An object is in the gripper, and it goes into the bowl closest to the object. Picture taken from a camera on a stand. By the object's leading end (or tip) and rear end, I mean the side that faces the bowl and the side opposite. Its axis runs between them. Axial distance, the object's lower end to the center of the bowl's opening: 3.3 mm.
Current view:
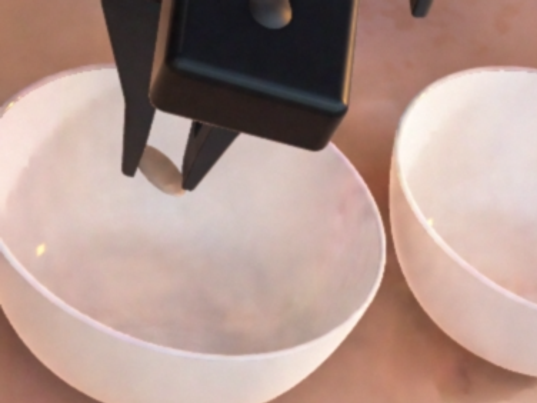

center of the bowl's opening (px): (189, 205)
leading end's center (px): (158, 173)
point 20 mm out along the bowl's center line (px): (203, 155)
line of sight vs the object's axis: 49.2 degrees
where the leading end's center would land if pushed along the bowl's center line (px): (156, 181)
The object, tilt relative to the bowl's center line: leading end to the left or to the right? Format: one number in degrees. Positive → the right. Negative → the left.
-6.6
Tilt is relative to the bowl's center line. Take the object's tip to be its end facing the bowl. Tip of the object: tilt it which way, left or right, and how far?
6.6° to the right
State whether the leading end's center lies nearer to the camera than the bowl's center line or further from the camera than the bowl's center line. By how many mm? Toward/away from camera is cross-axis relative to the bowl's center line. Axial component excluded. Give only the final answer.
further, 5.6 mm
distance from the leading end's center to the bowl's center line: 12.0 mm
